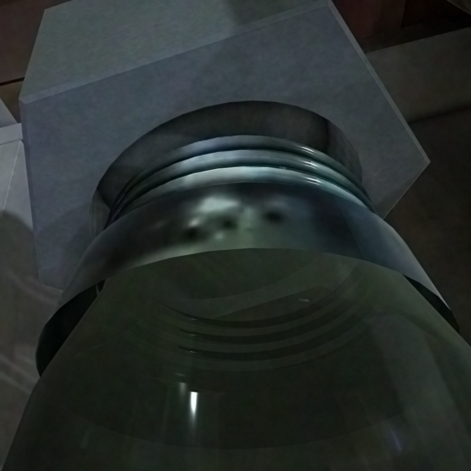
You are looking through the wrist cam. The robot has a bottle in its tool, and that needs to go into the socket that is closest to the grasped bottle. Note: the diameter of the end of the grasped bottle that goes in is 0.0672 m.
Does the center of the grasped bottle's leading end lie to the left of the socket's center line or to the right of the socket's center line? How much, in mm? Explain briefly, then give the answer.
Leading end at (241, 251), socket at (232, 225)
Gap along the axis ≈ 9.1 mm
Pushed straight in, it lands at (233, 223)
Its miss has a component of 1.0 px to the right
Scale that way ≈ 3.94 px/mm
Offset = 1.0 / 3.94 = 0.3 mm
Final answer: Right, 0.3 mm
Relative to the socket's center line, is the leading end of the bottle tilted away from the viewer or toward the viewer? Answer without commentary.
Away
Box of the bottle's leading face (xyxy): [107, 132, 375, 323]
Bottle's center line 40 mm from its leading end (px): (250, 433)
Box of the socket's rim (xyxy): [88, 101, 362, 298]
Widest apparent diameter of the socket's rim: 279 px
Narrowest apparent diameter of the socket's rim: 188 px
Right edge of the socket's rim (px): (362, 187)
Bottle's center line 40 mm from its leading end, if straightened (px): (295, 434)
